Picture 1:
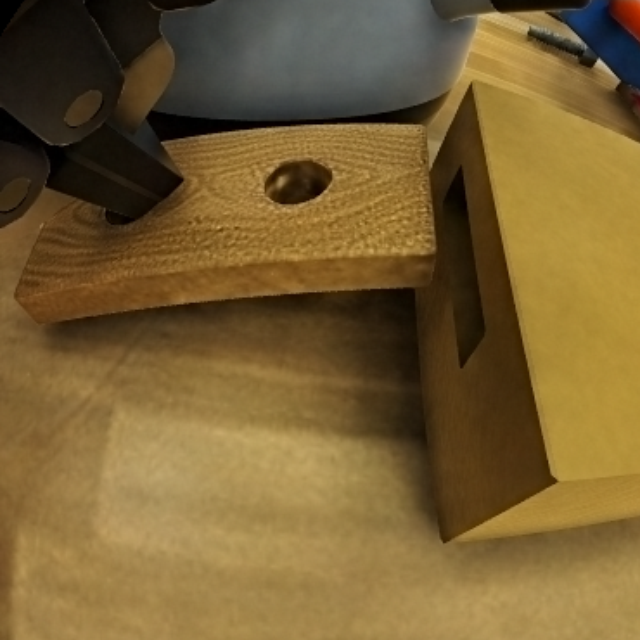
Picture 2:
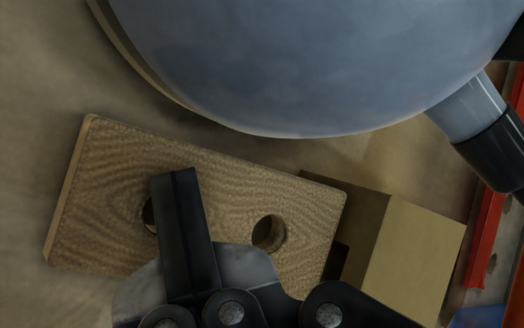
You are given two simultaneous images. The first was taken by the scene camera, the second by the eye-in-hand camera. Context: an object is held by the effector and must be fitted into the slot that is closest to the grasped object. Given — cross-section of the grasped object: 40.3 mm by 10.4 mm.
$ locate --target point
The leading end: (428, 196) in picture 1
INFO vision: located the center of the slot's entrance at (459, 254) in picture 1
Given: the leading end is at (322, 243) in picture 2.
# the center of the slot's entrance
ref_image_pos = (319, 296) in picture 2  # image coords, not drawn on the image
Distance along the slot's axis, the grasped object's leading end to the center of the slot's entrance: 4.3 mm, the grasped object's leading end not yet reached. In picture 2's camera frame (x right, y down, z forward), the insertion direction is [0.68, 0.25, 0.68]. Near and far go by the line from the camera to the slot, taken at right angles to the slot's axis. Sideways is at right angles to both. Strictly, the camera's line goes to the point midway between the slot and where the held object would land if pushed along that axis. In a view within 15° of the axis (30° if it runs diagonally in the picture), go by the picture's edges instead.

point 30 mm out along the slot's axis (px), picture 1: (289, 231)
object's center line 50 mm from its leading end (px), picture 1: (193, 209)
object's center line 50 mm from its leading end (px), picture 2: (199, 216)
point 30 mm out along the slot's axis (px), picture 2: (262, 290)
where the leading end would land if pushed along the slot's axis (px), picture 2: (329, 245)
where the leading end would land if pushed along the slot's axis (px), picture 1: (447, 200)
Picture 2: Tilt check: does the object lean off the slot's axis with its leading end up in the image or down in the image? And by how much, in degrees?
down, 0.4°
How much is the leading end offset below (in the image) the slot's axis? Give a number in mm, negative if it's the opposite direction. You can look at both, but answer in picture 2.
-18.5
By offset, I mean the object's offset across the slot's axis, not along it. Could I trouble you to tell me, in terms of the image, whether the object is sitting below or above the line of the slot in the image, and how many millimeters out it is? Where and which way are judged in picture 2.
Above, 18.5 mm
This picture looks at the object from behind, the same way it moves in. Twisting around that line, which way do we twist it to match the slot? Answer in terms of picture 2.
Counterclockwise.
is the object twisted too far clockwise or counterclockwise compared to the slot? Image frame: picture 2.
clockwise
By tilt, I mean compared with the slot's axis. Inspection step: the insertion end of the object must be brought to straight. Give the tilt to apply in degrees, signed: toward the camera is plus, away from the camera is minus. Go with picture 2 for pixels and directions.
-11.3°
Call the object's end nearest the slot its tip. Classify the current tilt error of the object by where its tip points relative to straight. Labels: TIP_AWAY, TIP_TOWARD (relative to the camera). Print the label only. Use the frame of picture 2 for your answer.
TIP_TOWARD
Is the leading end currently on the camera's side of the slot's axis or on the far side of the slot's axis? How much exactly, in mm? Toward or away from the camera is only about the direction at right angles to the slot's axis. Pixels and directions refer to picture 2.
camera's side, 1.2 mm
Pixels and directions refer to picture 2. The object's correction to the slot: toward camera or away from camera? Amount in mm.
Away from camera, 1.2 mm.
